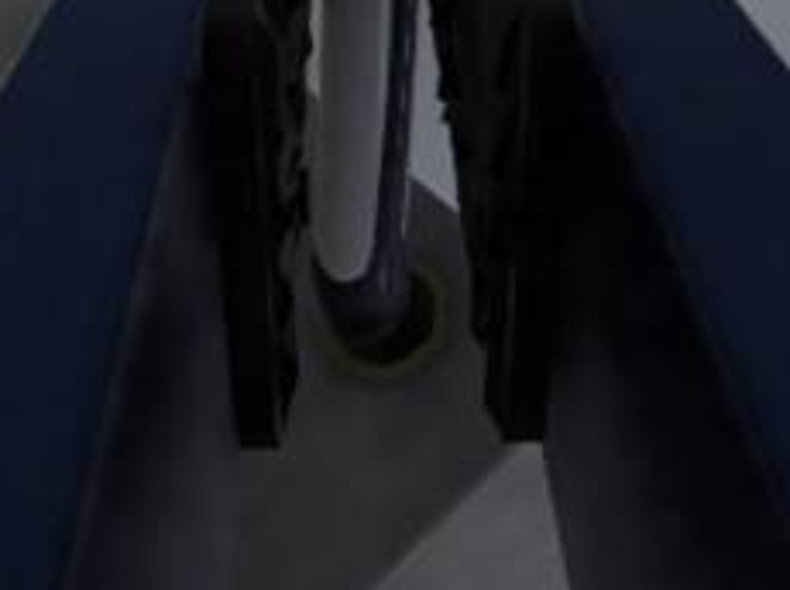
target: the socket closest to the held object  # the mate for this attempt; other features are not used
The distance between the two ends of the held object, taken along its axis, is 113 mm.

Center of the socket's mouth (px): [382, 313]
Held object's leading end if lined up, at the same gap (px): [374, 291]
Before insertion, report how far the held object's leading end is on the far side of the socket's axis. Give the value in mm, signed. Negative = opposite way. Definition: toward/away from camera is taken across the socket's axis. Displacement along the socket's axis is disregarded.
-2
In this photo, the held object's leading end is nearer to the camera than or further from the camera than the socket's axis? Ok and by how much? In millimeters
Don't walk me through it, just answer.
Nearer, 2 mm
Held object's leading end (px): [359, 314]
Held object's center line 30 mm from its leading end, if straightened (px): [280, 108]
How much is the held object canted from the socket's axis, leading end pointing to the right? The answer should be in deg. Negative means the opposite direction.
-15
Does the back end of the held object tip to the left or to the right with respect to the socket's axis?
Right
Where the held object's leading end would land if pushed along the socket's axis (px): [368, 336]
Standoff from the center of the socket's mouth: 4 mm
